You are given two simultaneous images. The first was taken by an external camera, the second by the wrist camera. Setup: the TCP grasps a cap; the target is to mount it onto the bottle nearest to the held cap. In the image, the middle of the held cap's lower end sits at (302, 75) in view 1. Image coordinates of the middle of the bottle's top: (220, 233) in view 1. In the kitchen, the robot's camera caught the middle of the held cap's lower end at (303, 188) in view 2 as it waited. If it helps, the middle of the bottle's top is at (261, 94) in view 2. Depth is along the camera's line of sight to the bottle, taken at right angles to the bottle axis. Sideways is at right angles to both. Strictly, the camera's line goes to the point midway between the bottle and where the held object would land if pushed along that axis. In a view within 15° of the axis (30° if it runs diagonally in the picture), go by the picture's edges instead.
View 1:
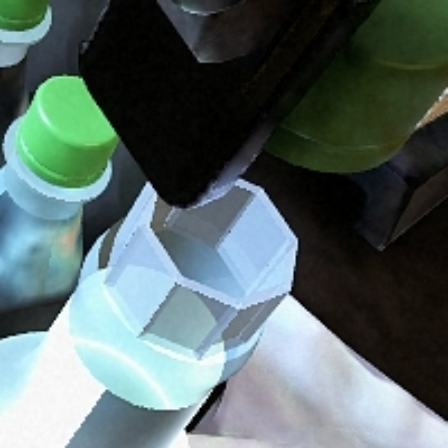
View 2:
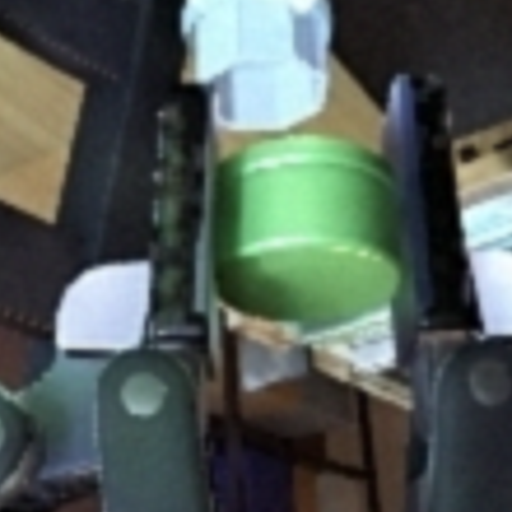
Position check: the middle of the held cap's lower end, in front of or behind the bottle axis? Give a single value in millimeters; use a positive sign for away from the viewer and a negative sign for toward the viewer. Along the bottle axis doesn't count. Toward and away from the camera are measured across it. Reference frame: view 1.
6.5

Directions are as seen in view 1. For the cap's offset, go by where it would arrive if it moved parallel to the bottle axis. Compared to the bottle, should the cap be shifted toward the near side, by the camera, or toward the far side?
Toward the near side, 6.5 mm.

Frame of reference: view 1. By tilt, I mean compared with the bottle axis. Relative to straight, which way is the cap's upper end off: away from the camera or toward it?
Its upper end is off toward the camera.

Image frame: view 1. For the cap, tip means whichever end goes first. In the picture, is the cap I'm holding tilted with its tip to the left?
No

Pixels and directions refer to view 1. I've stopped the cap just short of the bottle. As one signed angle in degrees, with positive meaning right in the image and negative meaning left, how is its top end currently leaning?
-2°
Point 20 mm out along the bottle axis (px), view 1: (297, 125)
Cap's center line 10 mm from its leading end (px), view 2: (305, 249)
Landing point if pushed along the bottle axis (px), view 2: (292, 74)
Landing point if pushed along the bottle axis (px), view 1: (224, 191)
